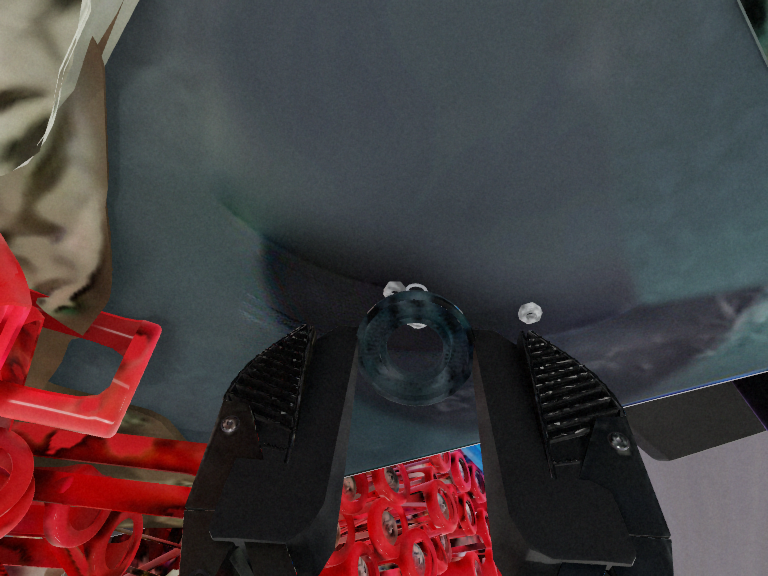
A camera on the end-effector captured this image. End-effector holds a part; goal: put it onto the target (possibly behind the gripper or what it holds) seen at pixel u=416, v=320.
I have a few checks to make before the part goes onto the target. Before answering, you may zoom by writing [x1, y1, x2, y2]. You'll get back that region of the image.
[290, 230, 500, 440]
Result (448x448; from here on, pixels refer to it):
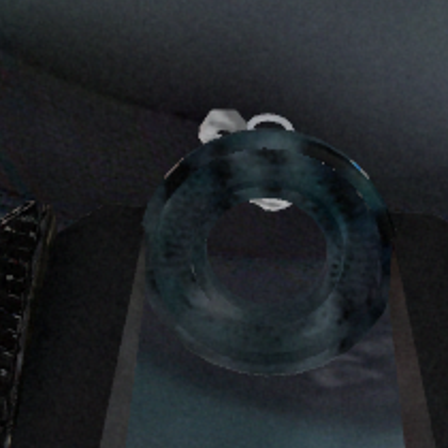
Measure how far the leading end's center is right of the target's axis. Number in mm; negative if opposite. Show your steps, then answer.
Leading end at [266, 247], target at [269, 193]
Gap along the axis ≈ 15.1 mm
Pushed straight on, it lands at [267, 192]
Its miss has a component of 2.1 px left
Scale that way ≈ 4.93 px/mm
Offset = 2.1 / 4.93 = 0.4 mm
So: -0.4
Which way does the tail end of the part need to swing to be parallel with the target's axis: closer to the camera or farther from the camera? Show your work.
If it were straight, the part would be seen about 47° from end-on
It's seen about 21° from end-on
Its tail end leans 47 - 21 = 26° closer to the camera, so its leading end points farther from the camera
So: farther
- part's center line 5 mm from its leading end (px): [266, 257]
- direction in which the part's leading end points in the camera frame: [0.09, -0.23, 0.97]
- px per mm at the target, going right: 4.9
